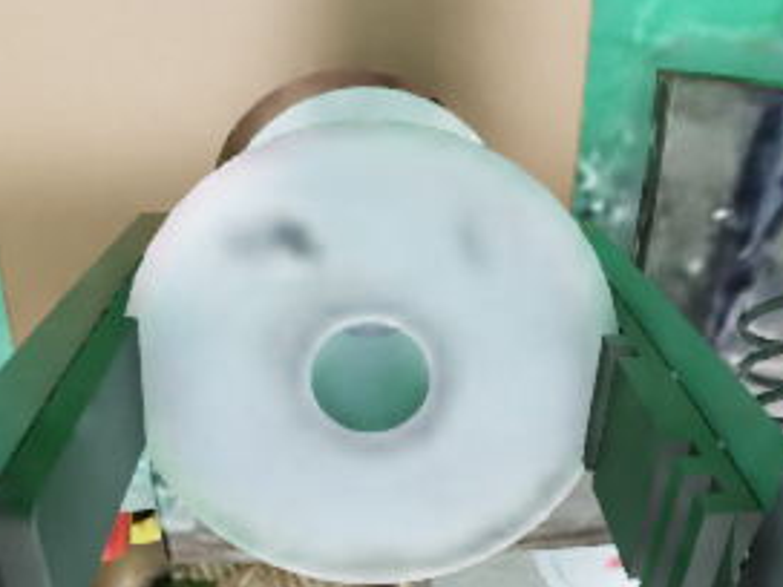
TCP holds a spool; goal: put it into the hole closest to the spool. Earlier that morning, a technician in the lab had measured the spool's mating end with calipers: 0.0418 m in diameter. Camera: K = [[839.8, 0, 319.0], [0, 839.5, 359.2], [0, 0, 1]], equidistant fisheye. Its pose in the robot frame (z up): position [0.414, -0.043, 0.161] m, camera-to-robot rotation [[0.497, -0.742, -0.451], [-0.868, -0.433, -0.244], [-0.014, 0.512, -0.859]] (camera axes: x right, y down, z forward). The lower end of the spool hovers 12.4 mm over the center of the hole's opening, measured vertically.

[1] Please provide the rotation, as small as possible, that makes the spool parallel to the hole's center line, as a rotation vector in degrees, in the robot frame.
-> [7, -9, 0]
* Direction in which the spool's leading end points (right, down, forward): [0.04, -0.34, 0.94]
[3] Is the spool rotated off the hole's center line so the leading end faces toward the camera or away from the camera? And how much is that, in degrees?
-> Away, 11°
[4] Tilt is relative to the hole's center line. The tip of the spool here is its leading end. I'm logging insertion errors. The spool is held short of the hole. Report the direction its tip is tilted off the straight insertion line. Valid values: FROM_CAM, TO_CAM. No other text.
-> FROM_CAM
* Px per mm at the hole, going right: 6.4
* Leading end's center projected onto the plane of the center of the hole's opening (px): [364, 203]
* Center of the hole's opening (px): [348, 204]
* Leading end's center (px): [367, 233]
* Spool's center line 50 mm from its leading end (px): [375, 347]
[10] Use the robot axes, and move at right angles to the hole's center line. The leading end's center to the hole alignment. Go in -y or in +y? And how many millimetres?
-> +y, 2.0 mm
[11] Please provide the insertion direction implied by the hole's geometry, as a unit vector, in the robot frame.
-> [0.00, 0.00, -1.00]
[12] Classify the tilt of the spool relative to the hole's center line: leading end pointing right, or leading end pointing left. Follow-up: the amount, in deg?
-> Right, 1°
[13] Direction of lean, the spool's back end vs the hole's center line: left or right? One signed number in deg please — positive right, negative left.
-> -1
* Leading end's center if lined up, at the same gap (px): [350, 234]
